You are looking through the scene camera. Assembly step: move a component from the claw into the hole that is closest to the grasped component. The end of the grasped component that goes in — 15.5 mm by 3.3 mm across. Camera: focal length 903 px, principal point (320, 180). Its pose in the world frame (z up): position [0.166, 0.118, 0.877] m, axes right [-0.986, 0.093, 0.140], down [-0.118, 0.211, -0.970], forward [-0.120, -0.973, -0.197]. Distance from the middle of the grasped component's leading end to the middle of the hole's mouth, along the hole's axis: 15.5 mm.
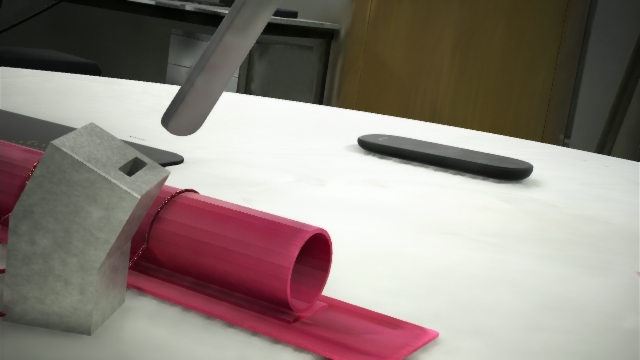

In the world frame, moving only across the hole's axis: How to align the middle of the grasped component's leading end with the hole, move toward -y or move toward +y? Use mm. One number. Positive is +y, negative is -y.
-3

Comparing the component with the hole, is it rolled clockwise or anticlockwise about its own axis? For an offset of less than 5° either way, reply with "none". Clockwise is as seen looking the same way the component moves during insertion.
clockwise

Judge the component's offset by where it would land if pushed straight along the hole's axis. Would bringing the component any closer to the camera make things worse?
Yes

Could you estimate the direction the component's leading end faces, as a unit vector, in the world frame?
[0.43, -0.12, -0.89]

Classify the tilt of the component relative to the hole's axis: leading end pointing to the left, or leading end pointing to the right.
left

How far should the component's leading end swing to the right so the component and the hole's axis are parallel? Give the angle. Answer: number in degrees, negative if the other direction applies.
2.3

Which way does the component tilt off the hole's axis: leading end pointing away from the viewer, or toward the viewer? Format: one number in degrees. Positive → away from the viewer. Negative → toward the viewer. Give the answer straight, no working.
-0.4

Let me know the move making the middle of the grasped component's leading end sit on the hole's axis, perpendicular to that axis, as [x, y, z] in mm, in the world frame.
[4.4, -2.9, 2.3]

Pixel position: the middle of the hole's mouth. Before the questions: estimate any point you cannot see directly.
(133, 166)

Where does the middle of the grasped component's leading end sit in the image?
(174, 132)

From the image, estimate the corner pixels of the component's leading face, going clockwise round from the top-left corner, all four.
(157, 126), (184, 130), (192, 137), (164, 134)

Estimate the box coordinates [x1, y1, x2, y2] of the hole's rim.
[117, 156, 148, 177]

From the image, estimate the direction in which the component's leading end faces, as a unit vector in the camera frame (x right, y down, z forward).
[-0.56, 0.79, 0.24]

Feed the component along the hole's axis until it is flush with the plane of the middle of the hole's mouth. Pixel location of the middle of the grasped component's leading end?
(147, 178)

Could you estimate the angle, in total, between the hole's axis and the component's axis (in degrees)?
2.3
